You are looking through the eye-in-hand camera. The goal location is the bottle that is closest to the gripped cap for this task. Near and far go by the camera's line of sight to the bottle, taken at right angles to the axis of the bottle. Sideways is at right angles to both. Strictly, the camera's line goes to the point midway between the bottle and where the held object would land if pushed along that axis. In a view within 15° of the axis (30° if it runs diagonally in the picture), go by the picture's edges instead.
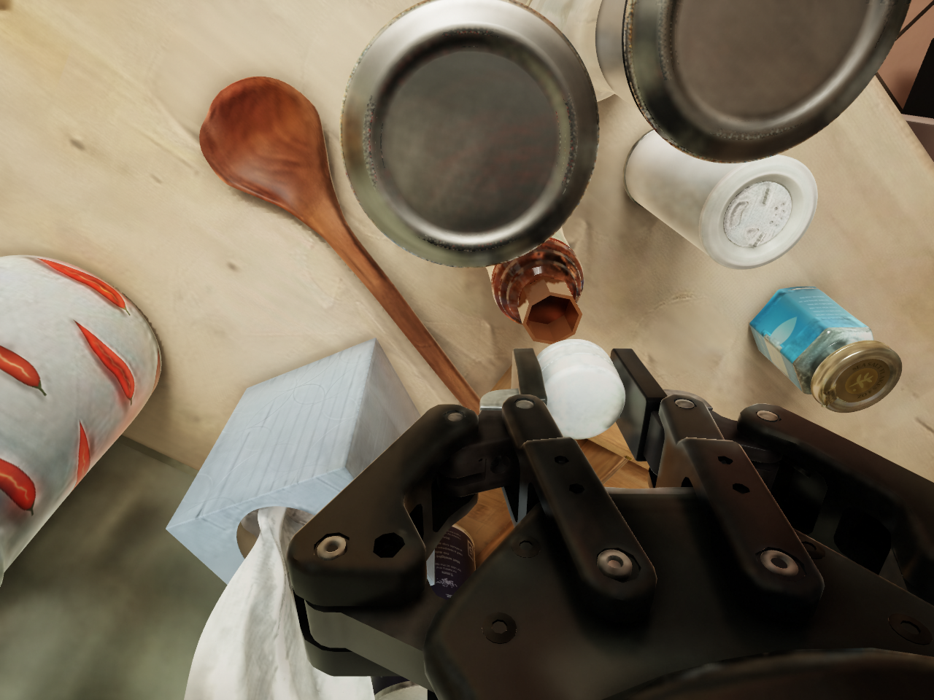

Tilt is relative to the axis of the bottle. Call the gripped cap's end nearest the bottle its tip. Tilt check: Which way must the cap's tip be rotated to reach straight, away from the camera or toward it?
The tip must be rotated 6° toward the camera.

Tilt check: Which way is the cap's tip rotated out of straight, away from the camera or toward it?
The tip is rotated 6° away from the camera.

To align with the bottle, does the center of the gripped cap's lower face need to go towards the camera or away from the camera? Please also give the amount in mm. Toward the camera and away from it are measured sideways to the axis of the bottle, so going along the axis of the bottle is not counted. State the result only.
towards, 4.6 mm

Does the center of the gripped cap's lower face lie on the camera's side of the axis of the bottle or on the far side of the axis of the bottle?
far side
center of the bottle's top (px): (552, 319)
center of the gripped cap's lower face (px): (570, 376)
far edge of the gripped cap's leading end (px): (583, 409)
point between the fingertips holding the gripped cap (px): (569, 373)
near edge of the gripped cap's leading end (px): (556, 341)
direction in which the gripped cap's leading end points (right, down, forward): [0.00, -0.43, 0.90]
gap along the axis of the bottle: 34.5 mm
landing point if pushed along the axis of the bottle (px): (552, 329)
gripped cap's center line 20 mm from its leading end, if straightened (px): (584, 411)
